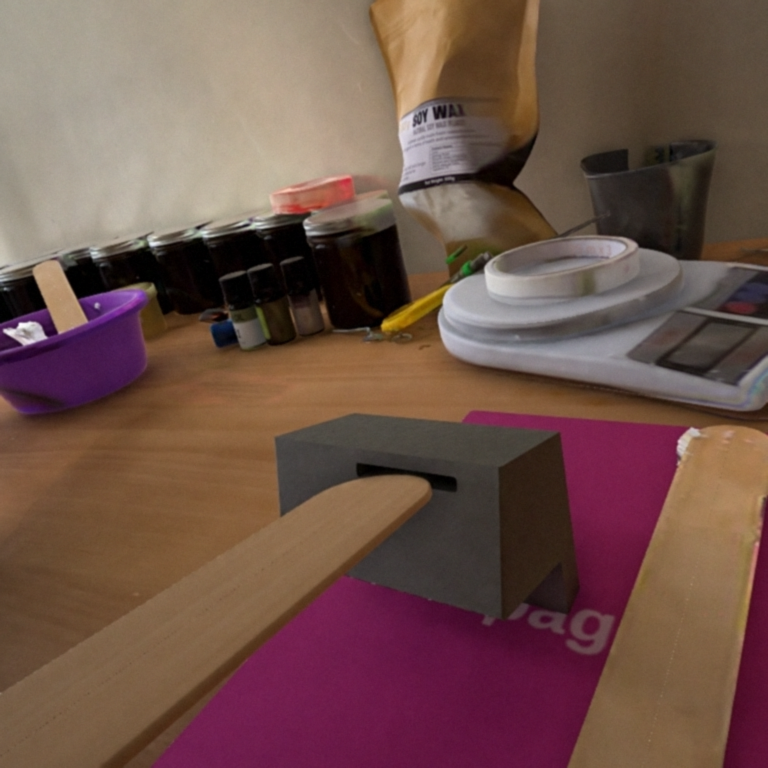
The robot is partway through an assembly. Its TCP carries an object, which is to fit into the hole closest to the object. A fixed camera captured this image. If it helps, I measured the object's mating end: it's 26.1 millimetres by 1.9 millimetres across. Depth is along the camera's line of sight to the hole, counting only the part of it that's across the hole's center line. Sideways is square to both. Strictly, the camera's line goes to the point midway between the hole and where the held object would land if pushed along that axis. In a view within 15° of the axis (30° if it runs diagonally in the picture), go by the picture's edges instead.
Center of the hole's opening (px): [403, 476]
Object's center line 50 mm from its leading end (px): [235, 592]
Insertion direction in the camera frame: [0.57, -0.15, 0.81]
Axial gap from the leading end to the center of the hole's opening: 0.86 cm
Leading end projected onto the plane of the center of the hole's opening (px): [418, 467]
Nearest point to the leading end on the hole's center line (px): [382, 487]
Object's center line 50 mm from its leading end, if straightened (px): [213, 566]

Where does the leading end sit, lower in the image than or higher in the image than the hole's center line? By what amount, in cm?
Higher, 0.03 cm

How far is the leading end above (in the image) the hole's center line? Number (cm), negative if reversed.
+0.03

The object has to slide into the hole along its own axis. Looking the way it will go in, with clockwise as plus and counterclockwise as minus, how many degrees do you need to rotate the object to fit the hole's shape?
+7°

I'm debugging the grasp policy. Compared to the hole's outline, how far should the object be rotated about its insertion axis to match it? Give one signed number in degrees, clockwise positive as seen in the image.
7°

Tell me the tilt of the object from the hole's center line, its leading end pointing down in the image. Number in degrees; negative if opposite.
-6

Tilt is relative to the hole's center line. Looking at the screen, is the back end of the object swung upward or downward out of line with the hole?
downward

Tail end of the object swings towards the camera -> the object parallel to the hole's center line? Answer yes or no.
No

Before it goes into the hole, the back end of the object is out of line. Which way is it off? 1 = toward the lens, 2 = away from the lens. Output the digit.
1

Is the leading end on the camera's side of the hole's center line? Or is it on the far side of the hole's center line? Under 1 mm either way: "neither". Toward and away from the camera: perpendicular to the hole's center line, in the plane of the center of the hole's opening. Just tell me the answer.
Camera's side
